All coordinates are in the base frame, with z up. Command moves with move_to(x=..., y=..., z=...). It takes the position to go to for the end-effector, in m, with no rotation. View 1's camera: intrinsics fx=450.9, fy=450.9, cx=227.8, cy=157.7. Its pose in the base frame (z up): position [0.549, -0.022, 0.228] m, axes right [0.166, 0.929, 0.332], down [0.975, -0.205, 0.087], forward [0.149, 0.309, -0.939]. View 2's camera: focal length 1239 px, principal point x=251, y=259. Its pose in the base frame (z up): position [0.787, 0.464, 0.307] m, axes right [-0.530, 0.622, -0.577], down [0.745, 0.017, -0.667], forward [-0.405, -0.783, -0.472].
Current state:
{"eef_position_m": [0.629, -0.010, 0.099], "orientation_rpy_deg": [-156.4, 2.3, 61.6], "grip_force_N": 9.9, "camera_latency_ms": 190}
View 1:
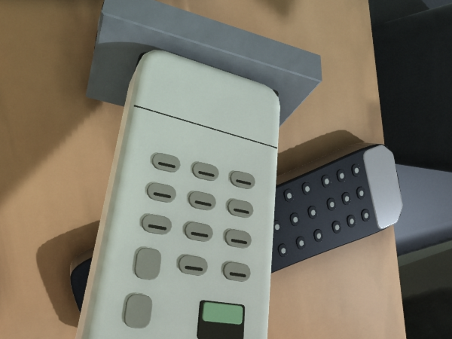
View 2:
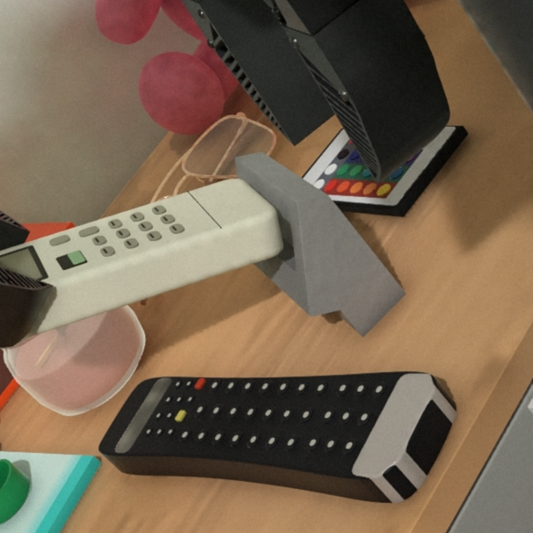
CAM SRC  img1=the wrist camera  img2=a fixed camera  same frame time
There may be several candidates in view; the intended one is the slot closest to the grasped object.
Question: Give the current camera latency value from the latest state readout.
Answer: 190 ms

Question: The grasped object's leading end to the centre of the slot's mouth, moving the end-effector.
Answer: move_to(x=0.633, y=-0.009, z=0.091)
